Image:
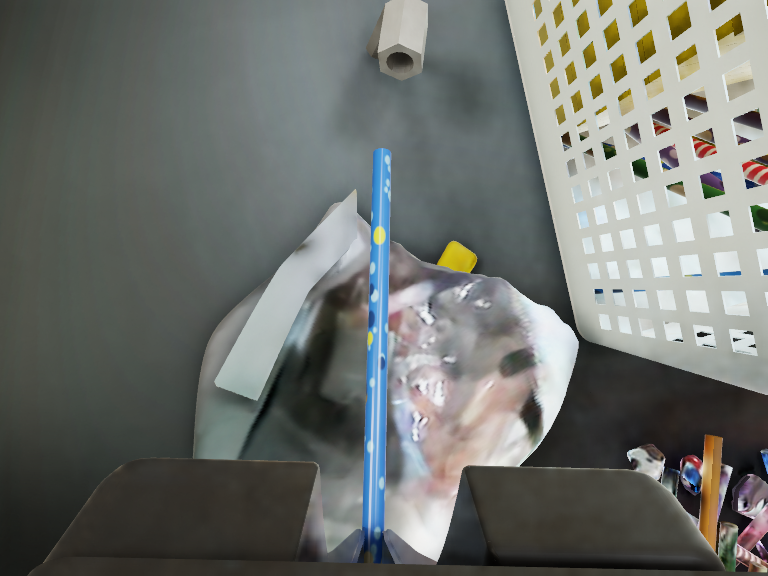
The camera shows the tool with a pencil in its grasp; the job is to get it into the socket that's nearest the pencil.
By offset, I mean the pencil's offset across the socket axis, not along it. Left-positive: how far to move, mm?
-1.9 mm
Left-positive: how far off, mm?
1.9 mm
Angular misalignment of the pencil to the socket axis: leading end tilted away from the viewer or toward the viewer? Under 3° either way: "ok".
ok
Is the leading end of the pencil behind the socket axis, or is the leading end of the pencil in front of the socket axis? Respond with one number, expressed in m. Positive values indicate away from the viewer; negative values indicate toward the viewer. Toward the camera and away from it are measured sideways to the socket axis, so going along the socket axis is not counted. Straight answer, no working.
+0.0089
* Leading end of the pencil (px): (382, 152)
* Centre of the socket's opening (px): (400, 63)
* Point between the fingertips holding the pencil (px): (371, 541)
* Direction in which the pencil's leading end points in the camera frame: [0.02, -0.96, 0.29]
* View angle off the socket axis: 47°
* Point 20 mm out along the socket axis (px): (394, 105)
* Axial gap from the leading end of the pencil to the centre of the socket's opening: 0.0353 m
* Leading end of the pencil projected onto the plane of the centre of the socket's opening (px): (393, 78)
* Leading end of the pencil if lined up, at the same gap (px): (389, 139)
